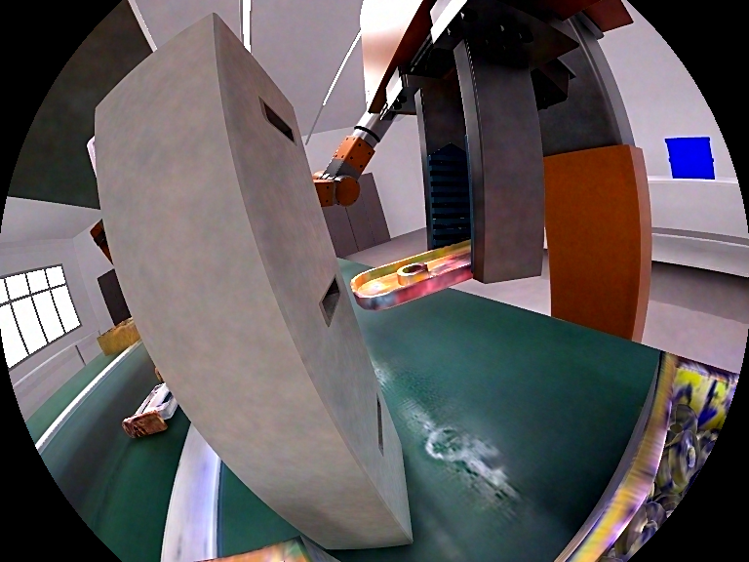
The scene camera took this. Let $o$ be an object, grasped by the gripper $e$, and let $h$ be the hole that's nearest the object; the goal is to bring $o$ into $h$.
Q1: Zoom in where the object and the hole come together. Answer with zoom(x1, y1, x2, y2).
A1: zoom(280, 150, 570, 440)
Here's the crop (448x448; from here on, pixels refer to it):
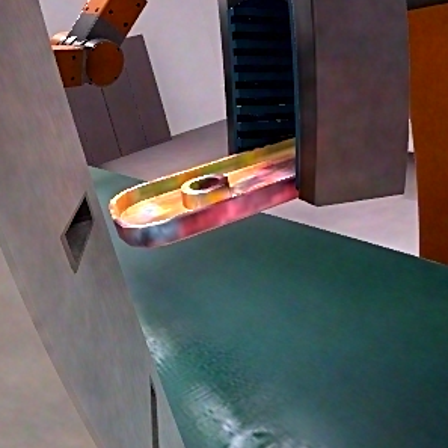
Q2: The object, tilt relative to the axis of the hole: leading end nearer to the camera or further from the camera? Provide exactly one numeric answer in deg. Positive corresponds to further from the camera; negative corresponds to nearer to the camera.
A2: -10
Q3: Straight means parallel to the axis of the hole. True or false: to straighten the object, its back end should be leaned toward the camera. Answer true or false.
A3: true
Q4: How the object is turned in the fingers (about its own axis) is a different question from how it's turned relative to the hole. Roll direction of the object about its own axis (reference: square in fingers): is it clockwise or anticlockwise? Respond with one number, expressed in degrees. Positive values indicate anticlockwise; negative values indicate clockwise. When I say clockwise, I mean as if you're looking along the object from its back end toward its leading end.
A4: 5
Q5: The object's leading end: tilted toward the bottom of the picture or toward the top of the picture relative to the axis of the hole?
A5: Down
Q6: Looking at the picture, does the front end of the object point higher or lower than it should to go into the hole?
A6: lower
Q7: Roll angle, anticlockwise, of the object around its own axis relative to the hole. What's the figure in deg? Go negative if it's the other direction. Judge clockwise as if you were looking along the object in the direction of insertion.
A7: 6
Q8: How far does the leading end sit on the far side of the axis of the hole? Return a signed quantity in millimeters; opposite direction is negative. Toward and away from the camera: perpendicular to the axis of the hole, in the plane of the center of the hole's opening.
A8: 5.6
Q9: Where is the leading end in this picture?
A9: [114, 224]
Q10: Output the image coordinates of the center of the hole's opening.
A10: [81, 226]
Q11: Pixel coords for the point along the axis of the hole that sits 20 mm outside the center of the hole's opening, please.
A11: [183, 198]
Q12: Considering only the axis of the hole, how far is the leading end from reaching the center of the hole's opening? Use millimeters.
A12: 5.5 mm
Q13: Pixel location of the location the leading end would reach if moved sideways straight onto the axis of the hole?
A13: [108, 218]
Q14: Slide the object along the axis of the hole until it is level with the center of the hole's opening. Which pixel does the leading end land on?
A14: [89, 231]
